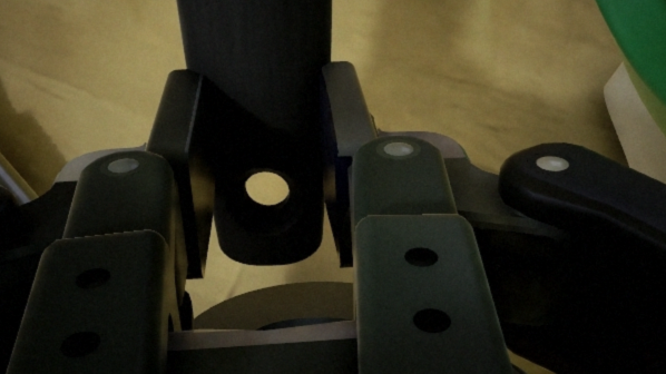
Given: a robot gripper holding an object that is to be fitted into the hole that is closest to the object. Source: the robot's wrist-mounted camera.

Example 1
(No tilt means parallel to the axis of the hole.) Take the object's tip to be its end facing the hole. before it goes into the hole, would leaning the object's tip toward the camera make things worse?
no
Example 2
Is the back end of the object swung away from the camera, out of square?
No
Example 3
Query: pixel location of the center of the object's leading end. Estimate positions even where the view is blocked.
(271, 254)
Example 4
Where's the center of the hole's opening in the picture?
(313, 341)
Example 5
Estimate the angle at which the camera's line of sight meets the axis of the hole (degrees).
61°
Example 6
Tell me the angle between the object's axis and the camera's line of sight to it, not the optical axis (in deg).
62°
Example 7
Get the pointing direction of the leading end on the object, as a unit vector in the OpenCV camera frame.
[0.03, 0.93, 0.38]
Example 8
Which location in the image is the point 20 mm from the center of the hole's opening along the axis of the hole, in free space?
(310, 254)
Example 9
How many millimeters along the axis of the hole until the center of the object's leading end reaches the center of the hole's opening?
20.6 mm
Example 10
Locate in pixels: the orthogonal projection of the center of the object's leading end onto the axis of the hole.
(310, 251)
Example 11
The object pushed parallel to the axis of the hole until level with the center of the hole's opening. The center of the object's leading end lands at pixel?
(276, 345)
